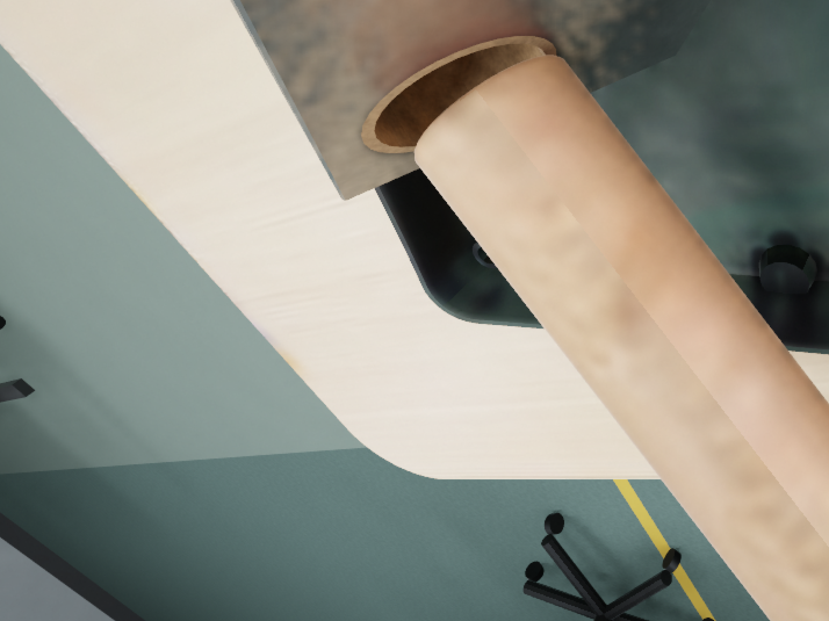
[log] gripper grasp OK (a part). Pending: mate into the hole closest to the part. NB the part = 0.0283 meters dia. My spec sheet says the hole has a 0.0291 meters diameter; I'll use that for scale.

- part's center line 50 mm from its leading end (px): (678, 350)
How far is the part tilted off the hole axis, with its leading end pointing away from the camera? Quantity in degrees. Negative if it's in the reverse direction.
-5
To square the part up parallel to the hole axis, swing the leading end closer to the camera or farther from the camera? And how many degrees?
farther, 5°
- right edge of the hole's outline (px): (546, 56)
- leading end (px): (489, 106)
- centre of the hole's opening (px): (465, 97)
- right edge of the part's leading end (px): (561, 58)
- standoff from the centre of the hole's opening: 3.3 mm
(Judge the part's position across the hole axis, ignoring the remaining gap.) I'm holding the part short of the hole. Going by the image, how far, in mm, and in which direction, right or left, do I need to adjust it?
2.5 mm, left
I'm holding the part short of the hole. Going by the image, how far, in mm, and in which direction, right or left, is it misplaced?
2.5 mm, right
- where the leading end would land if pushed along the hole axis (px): (479, 89)
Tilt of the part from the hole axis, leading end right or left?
left
